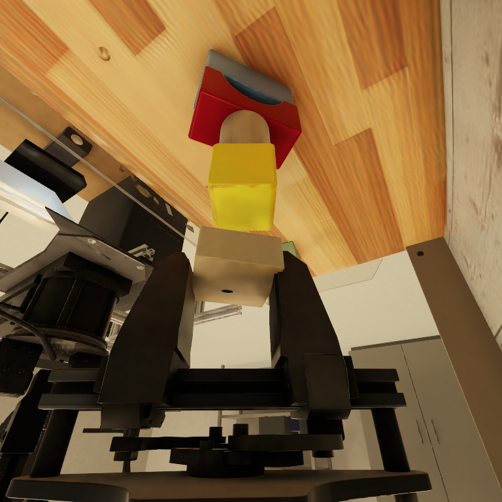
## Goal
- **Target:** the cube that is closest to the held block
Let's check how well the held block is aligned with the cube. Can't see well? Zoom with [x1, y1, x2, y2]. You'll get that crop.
[160, 160, 310, 310]
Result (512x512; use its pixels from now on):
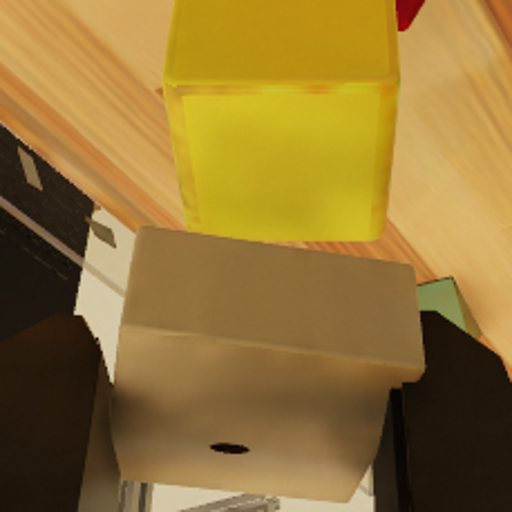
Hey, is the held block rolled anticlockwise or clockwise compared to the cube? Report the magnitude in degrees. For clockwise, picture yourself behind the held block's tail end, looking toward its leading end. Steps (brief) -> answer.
Across its leading end, its midline runs from (126, 308) to (377, 341)
Matched to the cube, that would run from (127, 325) to (382, 324)
So it's rolled about 13° clockwise
So: clockwise, 13°
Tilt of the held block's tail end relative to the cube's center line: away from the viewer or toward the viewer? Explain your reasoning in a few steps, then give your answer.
If it were straight, the held block would be seen about 56° from end-on
It's seen about 53° from end-on
Its tail end leans 56 - 53 = 3° toward the viewer, so its leading end points away from the viewer
So: toward
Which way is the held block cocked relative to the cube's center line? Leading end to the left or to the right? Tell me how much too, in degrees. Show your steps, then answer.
Leading end at (255, 325)
10 mm back along its center line: (253, 398)
If it were straight, that would be at (251, 400)
The difference has a component of 1.5 px to the right
At about 9.16 px/mm, that's 1.5 / 9.16 = 0.2 mm
Its tail end leans asin(0.2 / 10) = 1° that way, so its leading end points to the left
So: left, 1°
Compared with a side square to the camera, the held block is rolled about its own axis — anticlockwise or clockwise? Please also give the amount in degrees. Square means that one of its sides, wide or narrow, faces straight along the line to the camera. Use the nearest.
clockwise, 9°
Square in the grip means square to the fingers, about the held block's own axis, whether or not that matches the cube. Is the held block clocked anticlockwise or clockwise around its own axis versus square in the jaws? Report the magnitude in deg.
clockwise, 11°
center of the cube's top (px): (283, 175)
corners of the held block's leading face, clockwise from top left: (137, 220), (416, 261), (345, 406), (117, 380)
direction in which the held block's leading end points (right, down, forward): [-0.01, -0.79, 0.62]
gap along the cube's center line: 24.0 mm
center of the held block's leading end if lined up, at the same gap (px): (278, 327)
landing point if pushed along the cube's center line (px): (262, 173)
